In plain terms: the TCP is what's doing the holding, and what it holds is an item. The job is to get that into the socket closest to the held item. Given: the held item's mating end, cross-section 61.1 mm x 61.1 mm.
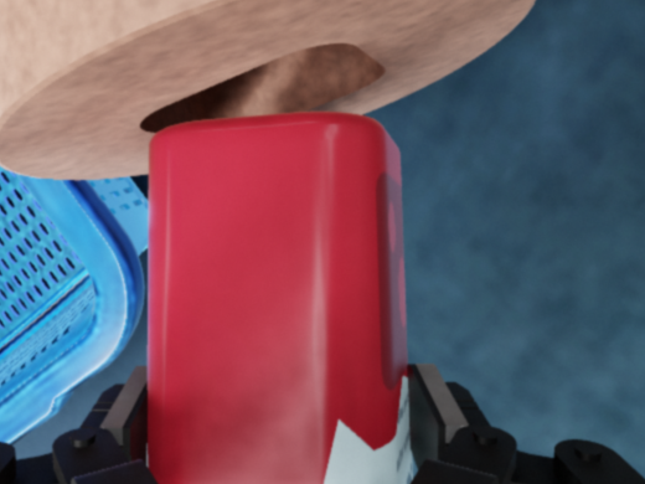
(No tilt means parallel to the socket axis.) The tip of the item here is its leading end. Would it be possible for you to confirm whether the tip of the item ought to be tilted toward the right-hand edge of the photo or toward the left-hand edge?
It ought to be tilted toward the left-hand edge.
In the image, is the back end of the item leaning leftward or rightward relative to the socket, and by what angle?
Leftward, 16°
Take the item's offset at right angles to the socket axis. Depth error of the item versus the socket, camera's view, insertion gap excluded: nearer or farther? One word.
nearer
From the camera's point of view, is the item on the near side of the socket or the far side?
The near side.
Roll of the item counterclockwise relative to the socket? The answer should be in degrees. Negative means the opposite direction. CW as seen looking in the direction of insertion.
-6
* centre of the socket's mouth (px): (269, 99)
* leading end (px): (281, 135)
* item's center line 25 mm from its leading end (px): (282, 226)
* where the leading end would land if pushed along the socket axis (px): (269, 95)
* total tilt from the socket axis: 16 degrees
